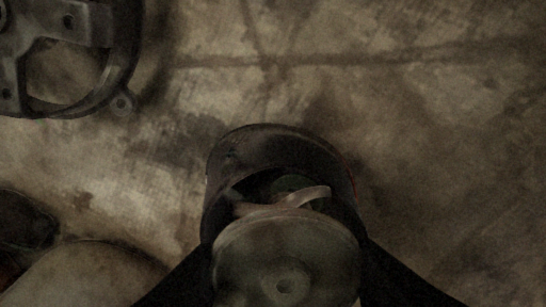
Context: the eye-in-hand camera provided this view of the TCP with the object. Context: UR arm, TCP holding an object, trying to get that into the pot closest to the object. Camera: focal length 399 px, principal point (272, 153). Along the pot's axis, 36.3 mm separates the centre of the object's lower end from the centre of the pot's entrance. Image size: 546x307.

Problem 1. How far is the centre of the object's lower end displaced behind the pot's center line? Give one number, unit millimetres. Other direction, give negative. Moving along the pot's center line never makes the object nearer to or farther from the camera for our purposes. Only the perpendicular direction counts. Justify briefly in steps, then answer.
Leading end at (285, 267), pot at (285, 246)
Gap along the axis ≈ 36.3 mm
Pushed straight in, it lands at (302, 198)
Its miss has a component of 50.6 px toward the viewer
Scale that way ≈ 2.07 px/mm
Offset = 50.6 / 2.07 = 24.4 mm
=> -24.4
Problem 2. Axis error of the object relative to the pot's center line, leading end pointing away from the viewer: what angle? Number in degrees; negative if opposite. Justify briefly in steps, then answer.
If it were straight, the object would be seen about 45° from end-on
It's seen about 40° from end-on
Its tail end leans 45 - 40 = 5° toward the viewer, so its leading end points away from the viewer
=> 5
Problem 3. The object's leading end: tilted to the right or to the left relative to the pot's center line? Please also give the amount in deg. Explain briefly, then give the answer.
Leading end at (285, 267)
10 mm back along its center line: (287, 293)
If it were straight, that would be at (278, 294)
The difference has a component of 8.2 px to the right
At about 3.77 px/mm, that's 8.2 / 3.77 = 2.2 mm
Its tail end leans asin(2.2 / 10) = 13° that way, so its leading end points to the left
=> Left, 13°
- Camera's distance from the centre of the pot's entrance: 16.3 cm
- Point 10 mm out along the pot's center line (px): (280, 263)
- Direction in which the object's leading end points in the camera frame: [-0.03, -0.41, 0.91]
